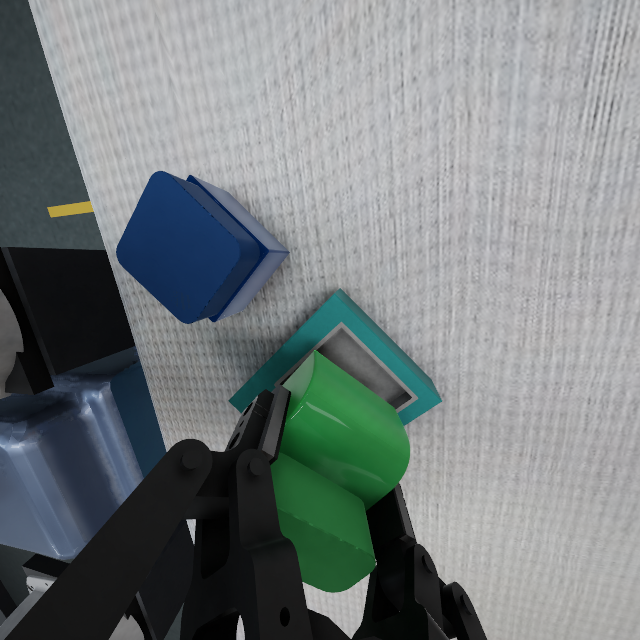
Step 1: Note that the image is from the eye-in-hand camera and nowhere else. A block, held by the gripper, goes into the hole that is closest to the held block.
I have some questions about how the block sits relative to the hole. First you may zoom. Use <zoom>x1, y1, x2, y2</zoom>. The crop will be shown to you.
<zoom>200, 220, 530, 550</zoom>
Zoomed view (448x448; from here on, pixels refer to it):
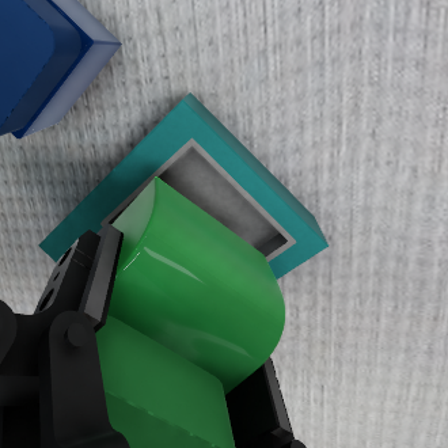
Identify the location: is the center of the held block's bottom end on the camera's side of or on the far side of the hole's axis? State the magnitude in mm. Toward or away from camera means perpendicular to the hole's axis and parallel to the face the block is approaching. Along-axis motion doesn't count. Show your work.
Leading end at (165, 266), hole at (191, 232)
Gap along the axis ≈ 22.0 mm
Pushed straight in, it lands at (174, 238)
Its miss has a component of 11.3 px away from the camera
Scale that way ≈ 1.72 px/mm
Offset = 11.3 / 1.72 = 6.6 mm
Final answer: 6.6 mm to the far side
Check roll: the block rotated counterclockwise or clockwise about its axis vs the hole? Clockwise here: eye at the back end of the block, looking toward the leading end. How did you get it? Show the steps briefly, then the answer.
Across its leading end, its midline runs from (107, 228) to (217, 300)
Matched to the hole, that would run from (110, 225) to (214, 303)
So it's rolled about 4° counterclockwise
Final answer: Counterclockwise
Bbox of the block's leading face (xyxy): [64, 174, 265, 341]
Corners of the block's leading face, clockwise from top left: (155, 174), (265, 256), (173, 341), (64, 277)
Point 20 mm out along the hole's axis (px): (186, 257)
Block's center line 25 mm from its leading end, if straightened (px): (151, 310)
